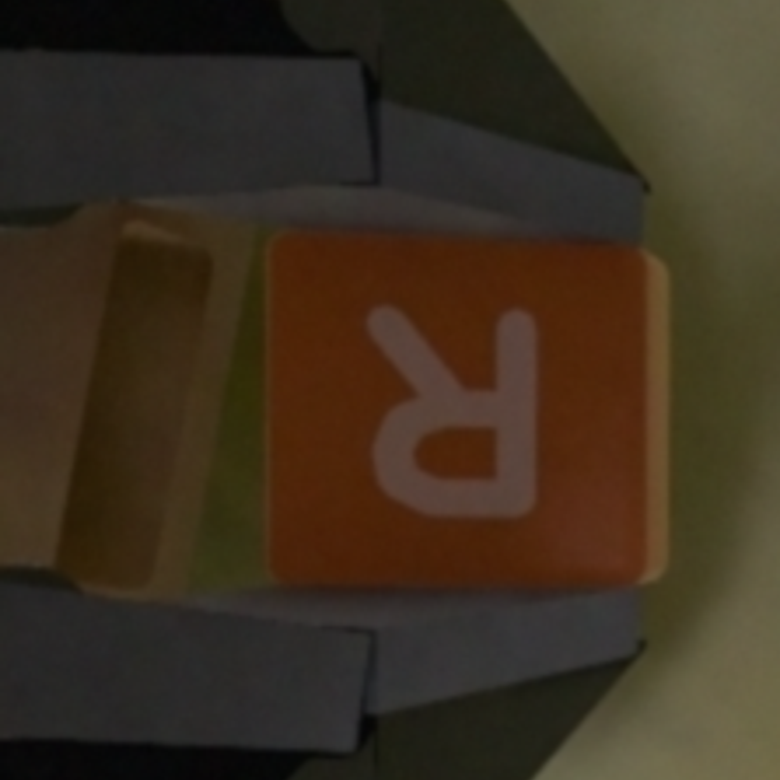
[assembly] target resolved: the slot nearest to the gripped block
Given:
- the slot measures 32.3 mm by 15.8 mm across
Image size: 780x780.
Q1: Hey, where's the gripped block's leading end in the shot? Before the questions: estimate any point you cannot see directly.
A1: (290, 411)
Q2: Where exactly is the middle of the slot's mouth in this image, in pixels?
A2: (137, 411)
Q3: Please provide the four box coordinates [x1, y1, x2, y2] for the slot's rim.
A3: [47, 214, 216, 592]
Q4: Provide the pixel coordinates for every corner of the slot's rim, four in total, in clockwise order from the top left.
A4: (122, 214), (216, 251), (150, 592), (47, 591)
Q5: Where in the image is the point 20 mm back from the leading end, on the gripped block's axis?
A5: (530, 415)
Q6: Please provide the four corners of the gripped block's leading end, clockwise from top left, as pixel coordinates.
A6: (258, 227), (319, 248), (319, 579), (258, 588)
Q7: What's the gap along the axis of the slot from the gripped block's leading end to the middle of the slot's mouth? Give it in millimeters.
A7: 12.8 mm
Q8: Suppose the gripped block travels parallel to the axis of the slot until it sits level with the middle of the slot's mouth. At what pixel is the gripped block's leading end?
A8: (138, 388)
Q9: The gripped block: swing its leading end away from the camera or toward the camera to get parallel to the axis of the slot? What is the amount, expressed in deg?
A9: Away, 5 deg
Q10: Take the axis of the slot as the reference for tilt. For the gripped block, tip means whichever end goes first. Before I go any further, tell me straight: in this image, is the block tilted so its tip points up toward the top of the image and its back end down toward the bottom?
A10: No
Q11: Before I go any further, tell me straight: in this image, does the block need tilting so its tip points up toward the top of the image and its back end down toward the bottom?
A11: Yes
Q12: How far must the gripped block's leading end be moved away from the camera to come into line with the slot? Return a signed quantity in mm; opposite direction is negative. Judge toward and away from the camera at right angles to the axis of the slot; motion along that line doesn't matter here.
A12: 0.5
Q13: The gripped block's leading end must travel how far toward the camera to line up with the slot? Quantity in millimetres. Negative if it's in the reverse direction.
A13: -0.5
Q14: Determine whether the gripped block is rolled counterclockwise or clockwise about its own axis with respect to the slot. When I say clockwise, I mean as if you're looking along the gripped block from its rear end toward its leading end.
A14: Counterclockwise
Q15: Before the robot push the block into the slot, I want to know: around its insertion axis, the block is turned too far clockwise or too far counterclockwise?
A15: Too far counterclockwise
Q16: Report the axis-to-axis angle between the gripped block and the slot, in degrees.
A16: 10 deg
